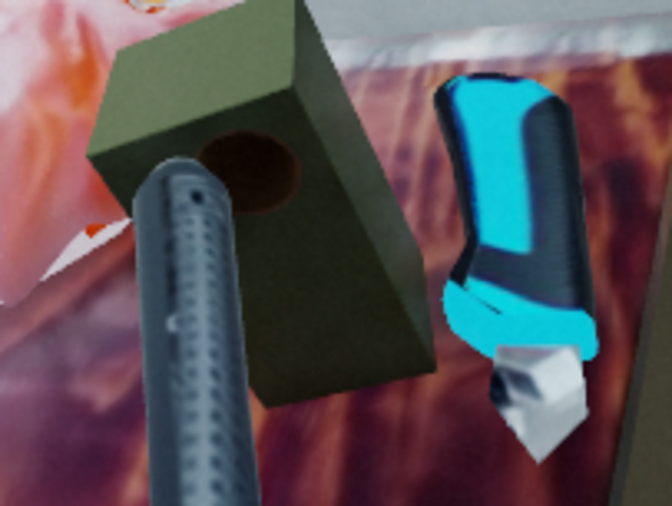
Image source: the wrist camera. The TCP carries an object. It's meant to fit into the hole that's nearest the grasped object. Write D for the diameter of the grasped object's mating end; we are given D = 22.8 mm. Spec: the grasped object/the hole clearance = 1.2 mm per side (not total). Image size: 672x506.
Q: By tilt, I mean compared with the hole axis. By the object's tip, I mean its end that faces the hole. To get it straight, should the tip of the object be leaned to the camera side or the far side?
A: Lean it 4° to the camera side.
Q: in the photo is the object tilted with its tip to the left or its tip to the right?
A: left
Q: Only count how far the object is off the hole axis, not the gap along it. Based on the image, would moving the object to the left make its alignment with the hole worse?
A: Yes
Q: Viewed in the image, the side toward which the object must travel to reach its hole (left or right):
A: Right
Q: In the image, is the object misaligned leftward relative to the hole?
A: Yes
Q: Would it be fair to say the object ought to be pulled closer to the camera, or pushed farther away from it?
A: pulled
